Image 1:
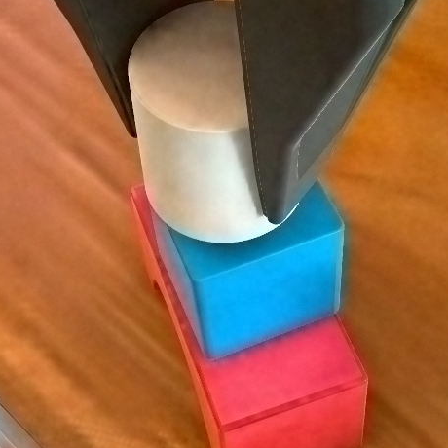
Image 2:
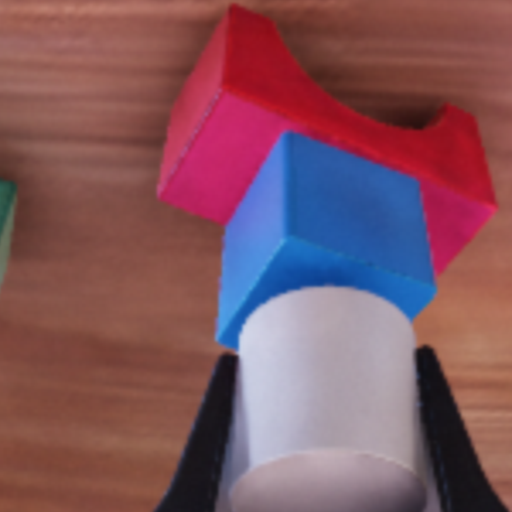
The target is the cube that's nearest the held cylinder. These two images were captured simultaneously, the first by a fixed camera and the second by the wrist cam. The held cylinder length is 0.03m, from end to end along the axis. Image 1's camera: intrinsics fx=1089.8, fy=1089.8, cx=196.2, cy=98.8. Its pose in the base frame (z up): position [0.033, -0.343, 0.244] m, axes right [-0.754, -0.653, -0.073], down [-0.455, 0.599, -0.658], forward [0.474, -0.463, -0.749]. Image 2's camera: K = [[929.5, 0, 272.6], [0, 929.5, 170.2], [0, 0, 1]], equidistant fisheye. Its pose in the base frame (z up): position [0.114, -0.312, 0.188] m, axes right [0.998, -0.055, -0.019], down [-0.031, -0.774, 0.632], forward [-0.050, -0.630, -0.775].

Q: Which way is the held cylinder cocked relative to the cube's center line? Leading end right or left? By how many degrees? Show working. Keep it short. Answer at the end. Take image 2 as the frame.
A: Leading end at [327, 344]
20 mm back along its center line: [328, 447]
If it were straight, that would be at [330, 446]
The difference has a component of 1.6 px left
At about 6.75 px/mm, that's 1.6 / 6.75 = 0.2 mm
Its rear end leans asin(0.2 / 20) = 1° that way, so its leading end points right
Final answer: 1° right

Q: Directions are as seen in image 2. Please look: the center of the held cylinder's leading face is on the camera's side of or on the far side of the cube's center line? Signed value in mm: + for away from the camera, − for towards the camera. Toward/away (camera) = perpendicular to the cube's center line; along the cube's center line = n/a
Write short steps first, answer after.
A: Image 2: leading end at [327, 344], cube at [324, 318]
Image 1: leading end at [224, 176], cube at [239, 194]
Let g be the gap along the axis, d the offset away from image 2's camera, and s the offset to the right in image 2
s ≈ 0.4 mm
In image 2 it looks 4.3 mm out along the axis: 0.75 g + 0.66 d = 4.3
In image 1 it looks -2.4 mm across the axis (right is positive): 0.68 d - 0.74 s = -2.4
Solving: g = 8.5 mm, d = -3.1 mm
Final answer: -3.1

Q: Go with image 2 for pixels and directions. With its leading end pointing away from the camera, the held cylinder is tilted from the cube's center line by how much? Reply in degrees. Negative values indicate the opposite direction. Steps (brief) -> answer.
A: If it were straight, the held cylinder would be seen about 50° from end-on
It's seen about 51° from end-on
Its rear end leans 51 - 50 = 1° away from the camera, so its leading end points towards the camera
Final answer: -1
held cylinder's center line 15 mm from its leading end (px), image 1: [221, 122]
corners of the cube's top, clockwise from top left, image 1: [139, 164], [282, 115], [347, 227], [192, 284]
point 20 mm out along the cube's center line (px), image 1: [234, 125]
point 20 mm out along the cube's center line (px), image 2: [326, 412]
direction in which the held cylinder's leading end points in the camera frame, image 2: [0.03, -0.64, 0.77]
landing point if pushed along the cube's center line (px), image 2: [326, 305]
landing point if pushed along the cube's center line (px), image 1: [227, 205]
